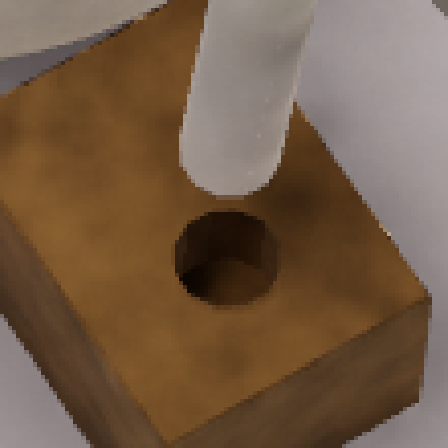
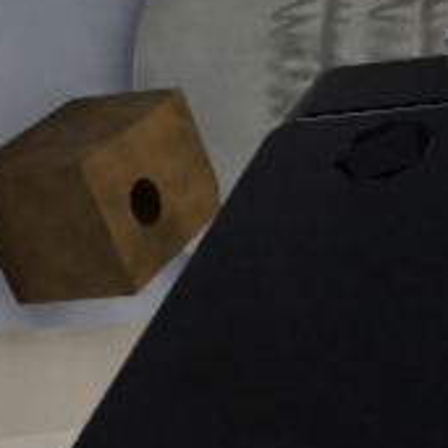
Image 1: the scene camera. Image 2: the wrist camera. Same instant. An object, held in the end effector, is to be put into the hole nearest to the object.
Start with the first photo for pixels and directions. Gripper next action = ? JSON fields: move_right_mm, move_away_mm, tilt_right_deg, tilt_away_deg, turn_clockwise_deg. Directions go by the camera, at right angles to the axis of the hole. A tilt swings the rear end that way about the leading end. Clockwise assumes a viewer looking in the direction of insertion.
{"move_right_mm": 0.4, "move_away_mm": -2.7, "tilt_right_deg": -3, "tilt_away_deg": 3, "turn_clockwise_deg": 0}
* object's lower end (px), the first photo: (228, 157)
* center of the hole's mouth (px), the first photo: (227, 258)
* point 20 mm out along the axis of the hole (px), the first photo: (233, 159)
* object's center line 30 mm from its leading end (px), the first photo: (258, 18)
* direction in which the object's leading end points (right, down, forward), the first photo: [0.03, 0.34, 0.94]
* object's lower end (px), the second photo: (229, 195)
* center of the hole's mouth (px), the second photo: (146, 202)
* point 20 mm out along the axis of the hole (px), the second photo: (252, 192)
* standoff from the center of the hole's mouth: 14 mm
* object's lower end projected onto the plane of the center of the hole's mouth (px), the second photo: (156, 201)
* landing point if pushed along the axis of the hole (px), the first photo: (223, 227)
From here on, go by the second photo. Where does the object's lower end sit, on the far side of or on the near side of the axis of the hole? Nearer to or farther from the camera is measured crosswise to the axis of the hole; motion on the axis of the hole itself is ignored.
far side
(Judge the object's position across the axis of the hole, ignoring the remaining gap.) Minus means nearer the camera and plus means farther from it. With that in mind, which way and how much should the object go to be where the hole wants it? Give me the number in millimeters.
-3 mm
